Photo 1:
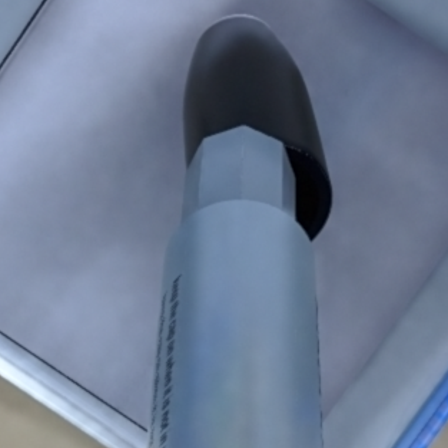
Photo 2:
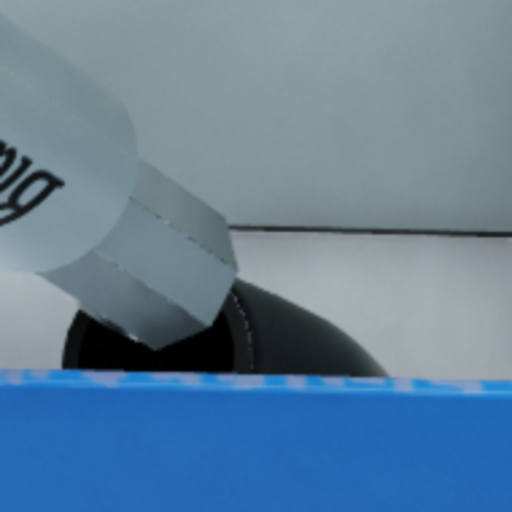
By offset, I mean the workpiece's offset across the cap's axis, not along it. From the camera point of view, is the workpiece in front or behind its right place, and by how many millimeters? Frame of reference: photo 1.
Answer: In front, 8 mm
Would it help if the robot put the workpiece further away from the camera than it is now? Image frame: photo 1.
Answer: Yes
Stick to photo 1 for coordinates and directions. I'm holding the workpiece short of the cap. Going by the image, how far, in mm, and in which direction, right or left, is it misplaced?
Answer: 3 mm, left
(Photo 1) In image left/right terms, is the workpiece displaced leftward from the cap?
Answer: Yes
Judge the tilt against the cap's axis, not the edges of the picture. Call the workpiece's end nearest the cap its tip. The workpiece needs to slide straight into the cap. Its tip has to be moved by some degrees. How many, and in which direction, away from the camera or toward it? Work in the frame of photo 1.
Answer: 5 degrees, toward the camera.
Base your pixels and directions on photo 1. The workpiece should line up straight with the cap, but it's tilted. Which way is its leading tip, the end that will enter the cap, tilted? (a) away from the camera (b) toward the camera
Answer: a
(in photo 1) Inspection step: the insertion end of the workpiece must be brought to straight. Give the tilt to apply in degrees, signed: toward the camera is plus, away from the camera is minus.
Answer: 5°
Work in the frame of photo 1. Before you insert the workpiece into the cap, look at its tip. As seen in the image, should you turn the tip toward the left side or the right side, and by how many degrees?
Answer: The left side, 5 degrees
